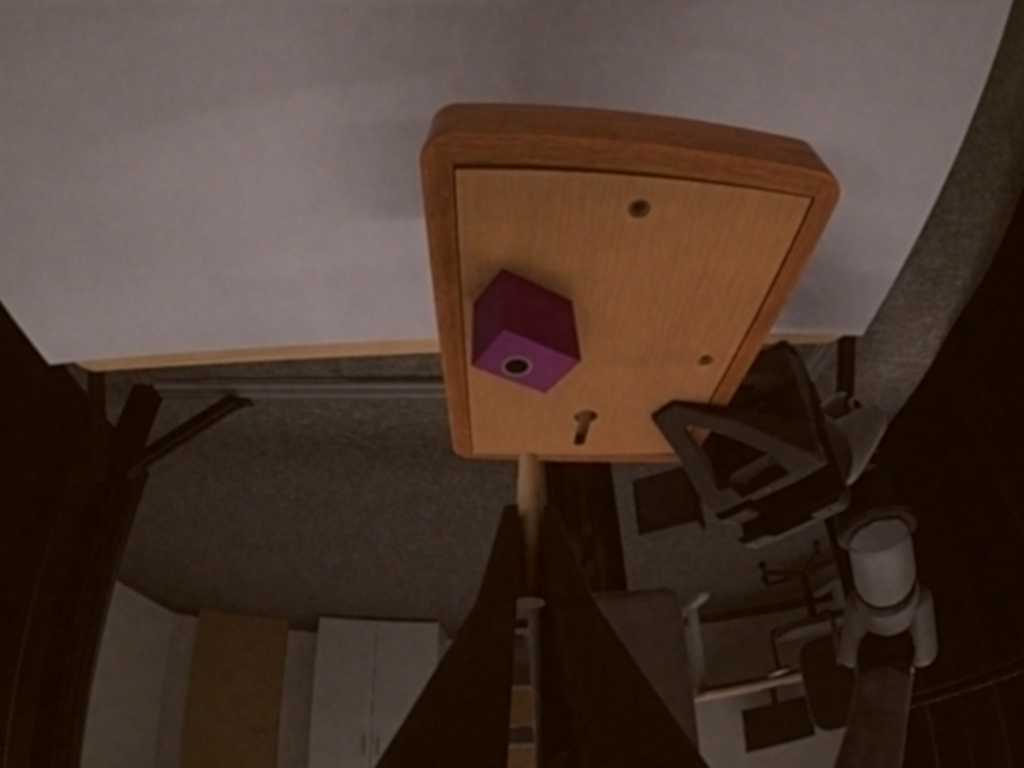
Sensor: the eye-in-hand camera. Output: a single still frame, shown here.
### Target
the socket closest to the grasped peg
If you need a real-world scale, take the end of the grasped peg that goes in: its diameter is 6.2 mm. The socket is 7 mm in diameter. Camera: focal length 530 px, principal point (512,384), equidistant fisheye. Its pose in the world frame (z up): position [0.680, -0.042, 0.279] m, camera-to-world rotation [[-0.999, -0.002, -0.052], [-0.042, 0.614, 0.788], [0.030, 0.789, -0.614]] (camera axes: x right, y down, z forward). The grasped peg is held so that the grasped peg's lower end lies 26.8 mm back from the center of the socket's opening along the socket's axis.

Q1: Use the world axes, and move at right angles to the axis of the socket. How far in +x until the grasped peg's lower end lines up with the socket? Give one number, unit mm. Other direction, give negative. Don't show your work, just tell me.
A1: 3
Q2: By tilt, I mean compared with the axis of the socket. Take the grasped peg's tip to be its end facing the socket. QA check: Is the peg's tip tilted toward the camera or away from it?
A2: The tip is tilted 4° away from the camera.
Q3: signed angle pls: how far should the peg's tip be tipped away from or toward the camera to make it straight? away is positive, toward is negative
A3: -4°
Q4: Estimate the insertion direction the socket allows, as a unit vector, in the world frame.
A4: [0.00, 0.00, -1.00]
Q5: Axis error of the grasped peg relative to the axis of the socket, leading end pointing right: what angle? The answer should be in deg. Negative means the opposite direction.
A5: 3
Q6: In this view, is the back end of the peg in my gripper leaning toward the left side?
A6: Yes
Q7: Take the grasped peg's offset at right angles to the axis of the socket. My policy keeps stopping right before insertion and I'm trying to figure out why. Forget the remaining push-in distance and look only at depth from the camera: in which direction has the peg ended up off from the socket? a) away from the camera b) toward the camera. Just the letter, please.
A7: a
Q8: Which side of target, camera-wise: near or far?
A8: Far.
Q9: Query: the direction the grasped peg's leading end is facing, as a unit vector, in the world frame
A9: [-0.05, 0.07, -1.00]
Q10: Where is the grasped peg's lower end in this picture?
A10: (528,457)
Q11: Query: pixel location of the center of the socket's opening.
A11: (516,366)
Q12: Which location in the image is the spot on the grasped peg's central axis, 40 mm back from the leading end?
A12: (528,600)
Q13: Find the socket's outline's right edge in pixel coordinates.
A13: (528,366)
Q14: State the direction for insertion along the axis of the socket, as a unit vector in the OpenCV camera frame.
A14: [-0.03, -0.79, 0.61]
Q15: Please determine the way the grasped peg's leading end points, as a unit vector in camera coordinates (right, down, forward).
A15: [0.02, -0.74, 0.67]
